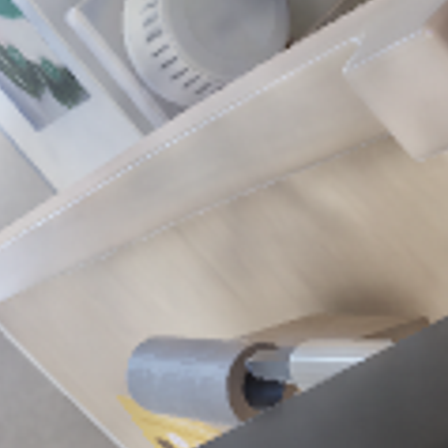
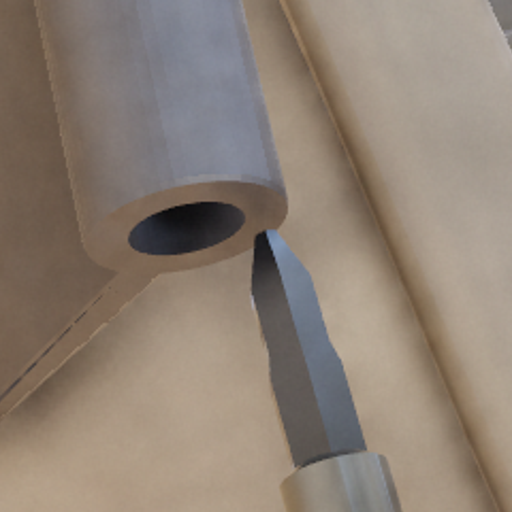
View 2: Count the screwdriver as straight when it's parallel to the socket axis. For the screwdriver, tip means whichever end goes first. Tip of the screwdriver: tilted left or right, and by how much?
Left by 3°

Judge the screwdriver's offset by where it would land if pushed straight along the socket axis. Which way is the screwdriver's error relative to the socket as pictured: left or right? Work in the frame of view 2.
Right

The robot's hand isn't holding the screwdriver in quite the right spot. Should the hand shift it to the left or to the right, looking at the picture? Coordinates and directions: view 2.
It should shift it to the left.

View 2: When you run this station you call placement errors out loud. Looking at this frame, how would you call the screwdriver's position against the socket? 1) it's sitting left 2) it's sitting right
2
